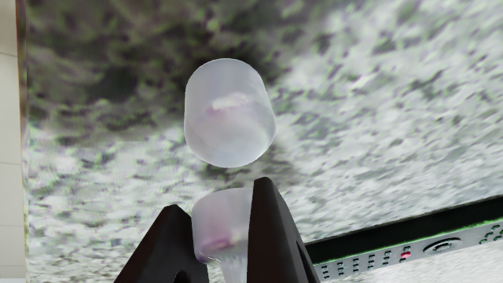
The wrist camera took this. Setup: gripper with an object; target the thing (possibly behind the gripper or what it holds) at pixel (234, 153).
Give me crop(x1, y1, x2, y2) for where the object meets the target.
crop(110, 53, 340, 283)
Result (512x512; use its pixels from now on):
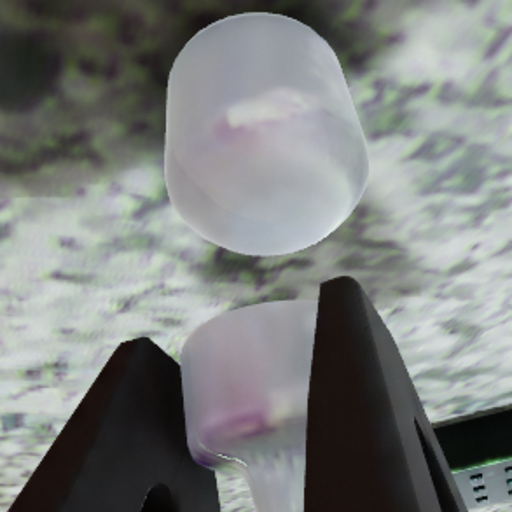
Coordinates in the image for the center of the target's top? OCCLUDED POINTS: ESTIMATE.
(276, 224)
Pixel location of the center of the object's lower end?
(275, 337)
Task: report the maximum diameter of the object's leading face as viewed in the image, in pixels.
189
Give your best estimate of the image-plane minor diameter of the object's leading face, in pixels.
72
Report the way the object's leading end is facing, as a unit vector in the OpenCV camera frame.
[-0.15, -0.83, 0.54]
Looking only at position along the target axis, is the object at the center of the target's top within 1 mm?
No
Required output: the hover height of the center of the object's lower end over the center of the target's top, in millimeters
17
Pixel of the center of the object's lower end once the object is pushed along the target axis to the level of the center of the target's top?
(260, 227)
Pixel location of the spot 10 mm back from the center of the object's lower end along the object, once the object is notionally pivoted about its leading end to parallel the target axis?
(285, 416)
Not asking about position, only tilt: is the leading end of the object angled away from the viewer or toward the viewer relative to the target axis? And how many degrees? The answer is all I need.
7 deg toward
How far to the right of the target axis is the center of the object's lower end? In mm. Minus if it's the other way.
-2
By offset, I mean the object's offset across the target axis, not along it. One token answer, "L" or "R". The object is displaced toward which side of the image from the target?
L
